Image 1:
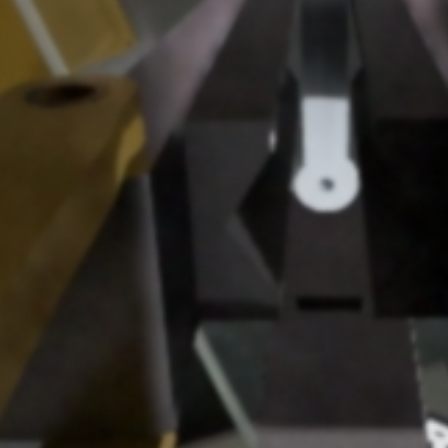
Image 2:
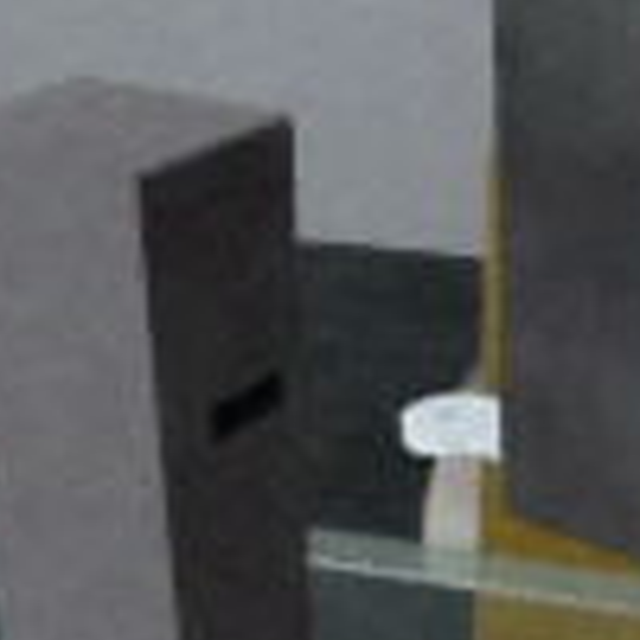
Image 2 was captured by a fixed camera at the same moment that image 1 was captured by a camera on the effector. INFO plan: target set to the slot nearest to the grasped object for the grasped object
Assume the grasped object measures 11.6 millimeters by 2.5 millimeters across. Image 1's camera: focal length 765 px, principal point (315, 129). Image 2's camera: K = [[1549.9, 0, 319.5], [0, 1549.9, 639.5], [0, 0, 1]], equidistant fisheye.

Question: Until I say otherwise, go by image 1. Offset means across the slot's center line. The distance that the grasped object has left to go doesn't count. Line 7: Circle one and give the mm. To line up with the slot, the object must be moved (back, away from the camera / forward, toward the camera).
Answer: Back, away from the camera, 6.3 mm

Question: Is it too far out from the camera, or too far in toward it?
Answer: Too far in toward the camera, 6.3 mm.

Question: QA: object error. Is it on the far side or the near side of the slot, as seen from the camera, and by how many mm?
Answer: Near side, 6.3 mm

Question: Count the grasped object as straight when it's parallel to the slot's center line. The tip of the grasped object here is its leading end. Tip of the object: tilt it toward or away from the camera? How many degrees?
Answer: Toward, 8.3°

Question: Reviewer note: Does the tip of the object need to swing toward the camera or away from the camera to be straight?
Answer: The tip needs to swing 8.3° toward the camera.
